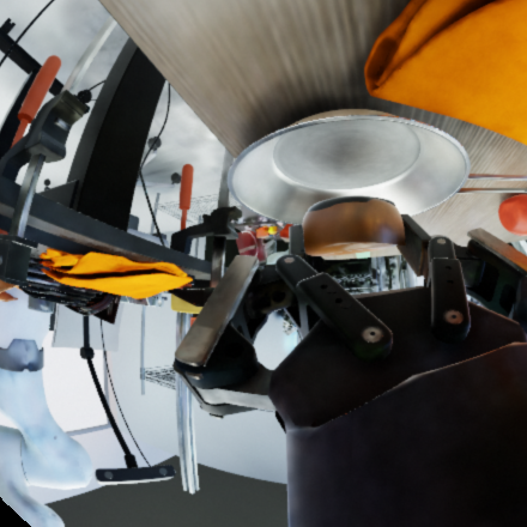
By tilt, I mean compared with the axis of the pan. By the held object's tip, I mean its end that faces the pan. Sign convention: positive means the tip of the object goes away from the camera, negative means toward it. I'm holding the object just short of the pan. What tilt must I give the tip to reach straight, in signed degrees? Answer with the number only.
8

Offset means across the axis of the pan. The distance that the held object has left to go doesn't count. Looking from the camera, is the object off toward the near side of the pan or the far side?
Far side

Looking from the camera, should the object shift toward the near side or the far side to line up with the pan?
Near side

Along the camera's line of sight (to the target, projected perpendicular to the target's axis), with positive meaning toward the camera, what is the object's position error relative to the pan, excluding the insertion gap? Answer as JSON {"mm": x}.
{"mm": -10}
